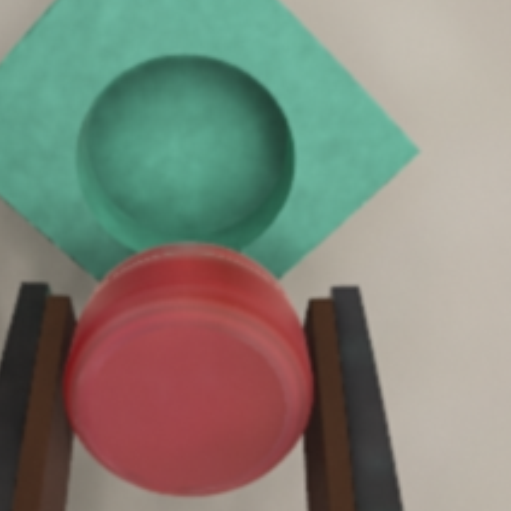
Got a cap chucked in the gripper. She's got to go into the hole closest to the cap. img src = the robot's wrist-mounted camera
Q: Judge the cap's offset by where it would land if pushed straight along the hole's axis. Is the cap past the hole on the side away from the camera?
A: Yes
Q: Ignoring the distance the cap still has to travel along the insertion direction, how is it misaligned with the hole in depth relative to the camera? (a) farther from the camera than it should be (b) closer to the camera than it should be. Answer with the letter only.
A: a
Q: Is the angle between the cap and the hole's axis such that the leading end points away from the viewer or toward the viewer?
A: away
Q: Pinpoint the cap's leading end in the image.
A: (190, 343)
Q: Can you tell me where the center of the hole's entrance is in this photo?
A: (185, 164)
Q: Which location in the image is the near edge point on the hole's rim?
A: (190, 54)
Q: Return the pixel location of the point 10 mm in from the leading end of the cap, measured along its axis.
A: (188, 378)
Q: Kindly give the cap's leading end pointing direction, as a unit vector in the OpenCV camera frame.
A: [0.02, -0.26, 0.97]
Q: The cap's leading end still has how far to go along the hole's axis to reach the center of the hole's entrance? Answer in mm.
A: 14.2 mm
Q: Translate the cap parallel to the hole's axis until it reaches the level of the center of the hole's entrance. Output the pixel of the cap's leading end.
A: (191, 295)
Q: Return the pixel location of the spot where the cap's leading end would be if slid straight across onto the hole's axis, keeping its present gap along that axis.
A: (182, 198)
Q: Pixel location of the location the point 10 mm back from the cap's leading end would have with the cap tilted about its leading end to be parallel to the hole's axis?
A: (188, 384)
